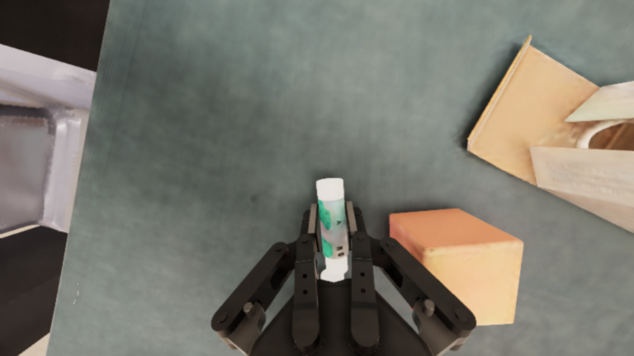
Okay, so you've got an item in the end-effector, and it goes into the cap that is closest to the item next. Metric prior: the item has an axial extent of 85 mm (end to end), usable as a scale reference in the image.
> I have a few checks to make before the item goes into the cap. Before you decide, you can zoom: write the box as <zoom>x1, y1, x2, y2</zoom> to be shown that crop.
<zoom>270, 180, 420, 330</zoom>
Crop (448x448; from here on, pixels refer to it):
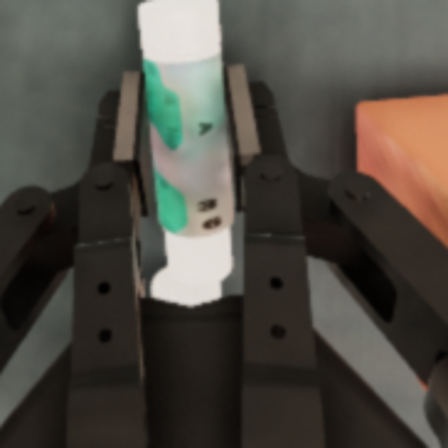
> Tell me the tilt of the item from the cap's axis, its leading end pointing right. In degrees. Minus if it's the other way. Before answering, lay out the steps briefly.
Leading end at [200, 265]
50 mm back along its center line: [187, 115]
If it were straight, that would be at [189, 117]
The difference has a component of 2.4 px left
At about 3.34 px/mm, that's 2.4 / 3.34 = 0.7 mm
Its back end leans asin(0.7 / 50) = 1° that way, so its leading end points right
Answer: 1
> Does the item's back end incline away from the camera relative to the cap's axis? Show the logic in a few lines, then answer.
If it were straight, the item would be seen about 54° from end-on
It's seen about 56° from end-on
Its back end leans 56 - 54 = 2° away from the camera, so its leading end points towards the camera
Answer: Yes
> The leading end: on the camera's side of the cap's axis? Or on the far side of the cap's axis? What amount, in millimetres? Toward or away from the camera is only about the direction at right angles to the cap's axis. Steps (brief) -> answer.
Leading end at [200, 265], cap at [185, 284]
Gap along the axis ≈ 15.5 mm
Pushed straight in, it lands at [203, 307]
Its miss has a component of 24.1 px towards the camera
Scale that way ≈ 2.13 px/mm
Offset = 24.1 / 2.13 = 11.3 mm
Answer: 11.3 mm to the camera's side
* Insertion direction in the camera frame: [0.08, 0.98, 0.20]
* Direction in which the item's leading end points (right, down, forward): [0.09, 0.98, 0.17]
